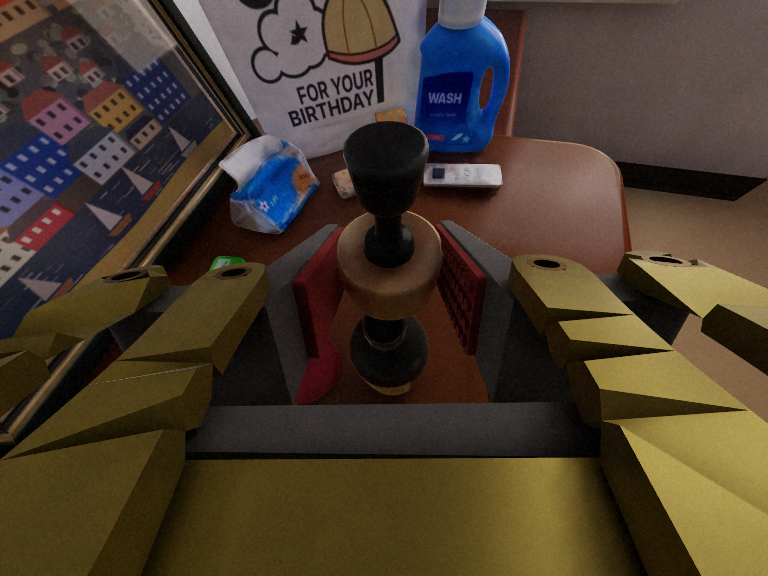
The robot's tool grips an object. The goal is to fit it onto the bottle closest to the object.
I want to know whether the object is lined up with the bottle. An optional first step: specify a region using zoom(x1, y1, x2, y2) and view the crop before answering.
zoom(160, 100, 490, 430)
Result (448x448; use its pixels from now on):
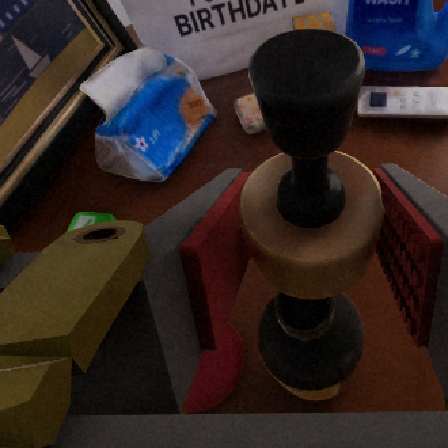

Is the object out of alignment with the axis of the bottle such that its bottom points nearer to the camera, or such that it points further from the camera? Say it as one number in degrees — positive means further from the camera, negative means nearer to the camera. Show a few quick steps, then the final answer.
If it were straight, the object would be seen about 28° from end-on
It's seen about 31° from end-on
Its upper end leans 31 - 28 = 3° further from the camera, so its bottom points nearer to the camera
Final answer: -3

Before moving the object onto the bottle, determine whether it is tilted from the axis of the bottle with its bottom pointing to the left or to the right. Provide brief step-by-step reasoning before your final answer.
Bottom at (312, 244)
50 mm back along its center line: (307, 101)
If it were straight, that would be at (298, 110)
The difference has a component of 10.7 px to the right
At about 5.61 px/mm, that's 10.7 / 5.61 = 1.9 mm
Its upper end leans asin(1.9 / 50) = 2° that way, so its bottom points to the left
Final answer: left

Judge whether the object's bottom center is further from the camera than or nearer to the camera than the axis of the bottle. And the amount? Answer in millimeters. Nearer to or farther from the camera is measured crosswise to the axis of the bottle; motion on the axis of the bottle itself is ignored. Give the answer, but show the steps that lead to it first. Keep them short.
Bottom at (312, 244), bottle at (303, 302)
Gap along the axis ≈ 79.6 mm
Pushed straight on, it lands at (319, 317)
Its miss has a component of 16.8 px nearer to the camera
Scale that way ≈ 1.86 px/mm
Offset = 16.8 / 1.86 = 9.0 mm
Final answer: 9.0 mm nearer
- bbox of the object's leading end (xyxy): [251, 196, 373, 301]
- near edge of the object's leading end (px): (322, 300)
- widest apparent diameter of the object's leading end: 122 px
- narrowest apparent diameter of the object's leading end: 105 px
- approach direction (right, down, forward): [0.07, 0.44, 0.89]
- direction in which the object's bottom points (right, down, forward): [0.04, 0.48, 0.87]
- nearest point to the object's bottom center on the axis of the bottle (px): (286, 223)
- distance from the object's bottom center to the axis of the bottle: 11.4 mm
